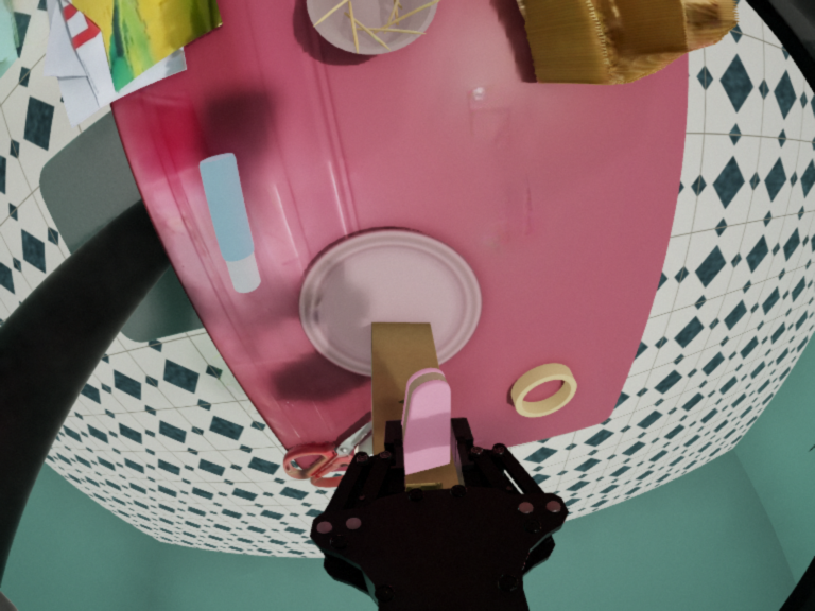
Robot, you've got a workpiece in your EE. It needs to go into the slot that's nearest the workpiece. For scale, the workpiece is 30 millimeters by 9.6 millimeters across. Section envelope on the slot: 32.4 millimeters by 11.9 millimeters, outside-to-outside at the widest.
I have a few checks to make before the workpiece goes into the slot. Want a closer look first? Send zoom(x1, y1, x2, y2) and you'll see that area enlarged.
zoom(290, 290, 530, 530)
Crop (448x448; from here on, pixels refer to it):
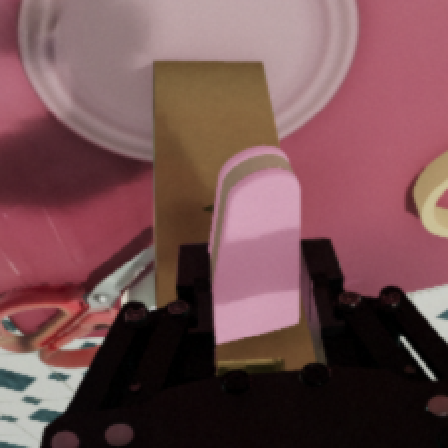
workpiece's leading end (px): (248, 323)
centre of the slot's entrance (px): (235, 377)
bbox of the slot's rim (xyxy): [182, 357, 289, 396]
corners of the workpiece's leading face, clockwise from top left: (197, 322), (289, 299), (299, 324), (205, 348)
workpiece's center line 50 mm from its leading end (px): (257, 237)
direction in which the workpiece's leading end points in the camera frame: [-0.01, 0.78, 0.62]
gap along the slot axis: 10.5 mm
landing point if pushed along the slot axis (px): (245, 338)

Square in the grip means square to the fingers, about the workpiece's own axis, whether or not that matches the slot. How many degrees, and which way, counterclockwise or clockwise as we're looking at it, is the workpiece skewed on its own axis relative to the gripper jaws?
13.4 degrees counterclockwise

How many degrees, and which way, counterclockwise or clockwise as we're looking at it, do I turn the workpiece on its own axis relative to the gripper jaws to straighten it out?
13.4 degrees clockwise

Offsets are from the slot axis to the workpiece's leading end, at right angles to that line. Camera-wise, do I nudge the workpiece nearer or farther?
nearer

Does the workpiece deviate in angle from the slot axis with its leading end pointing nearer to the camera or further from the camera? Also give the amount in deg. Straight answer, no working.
further, 3.1°

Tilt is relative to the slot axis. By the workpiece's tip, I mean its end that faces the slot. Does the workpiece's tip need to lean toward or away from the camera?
It needs to lean toward the camera.

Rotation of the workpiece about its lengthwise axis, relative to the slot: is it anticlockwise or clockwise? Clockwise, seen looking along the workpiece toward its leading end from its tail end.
anticlockwise

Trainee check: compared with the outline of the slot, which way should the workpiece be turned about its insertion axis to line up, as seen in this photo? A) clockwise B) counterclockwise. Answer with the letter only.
A

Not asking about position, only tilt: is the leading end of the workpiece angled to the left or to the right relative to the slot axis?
right

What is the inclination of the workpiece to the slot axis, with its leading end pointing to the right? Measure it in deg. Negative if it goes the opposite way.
3.3
